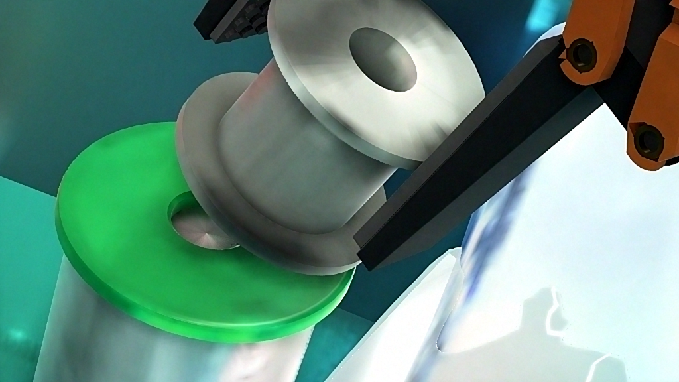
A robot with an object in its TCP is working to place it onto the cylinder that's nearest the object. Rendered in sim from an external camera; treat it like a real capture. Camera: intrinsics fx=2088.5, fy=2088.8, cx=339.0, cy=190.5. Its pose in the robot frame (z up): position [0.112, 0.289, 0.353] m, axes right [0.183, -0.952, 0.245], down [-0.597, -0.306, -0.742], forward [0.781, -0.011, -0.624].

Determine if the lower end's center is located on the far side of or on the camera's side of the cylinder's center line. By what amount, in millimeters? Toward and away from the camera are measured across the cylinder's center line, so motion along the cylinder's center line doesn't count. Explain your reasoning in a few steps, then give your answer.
Lower end at (279, 175), cylinder at (210, 219)
Gap along the axis ≈ 15.3 mm
Pushed straight on, it lands at (263, 229)
Its miss has a component of 5.6 px away from the camera
Scale that way ≈ 3.05 px/mm
Offset = 5.6 / 3.05 = 1.8 mm
Answer: 1.8 mm to the far side
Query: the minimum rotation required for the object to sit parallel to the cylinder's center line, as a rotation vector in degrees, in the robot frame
[-19, 3, 0]
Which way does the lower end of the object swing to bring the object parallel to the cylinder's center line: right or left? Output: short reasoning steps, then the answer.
Lower end at (279, 175)
30 mm back along its center line: (357, 88)
If it were straight, that would be at (313, 63)
The difference has a component of 48.7 px right
At about 5.01 px/mm, that's 48.7 / 5.01 = 9.7 mm
Its top leans asin(9.7 / 30) = 19° that way, so its lower end points left
Answer: right
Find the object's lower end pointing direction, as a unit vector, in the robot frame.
[0.05, 0.33, -0.94]
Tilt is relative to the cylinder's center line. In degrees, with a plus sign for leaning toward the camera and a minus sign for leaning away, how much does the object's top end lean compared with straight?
+4°
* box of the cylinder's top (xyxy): [58, 119, 359, 329]
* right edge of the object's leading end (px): (378, 233)
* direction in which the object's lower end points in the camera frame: [-0.53, 0.57, 0.62]
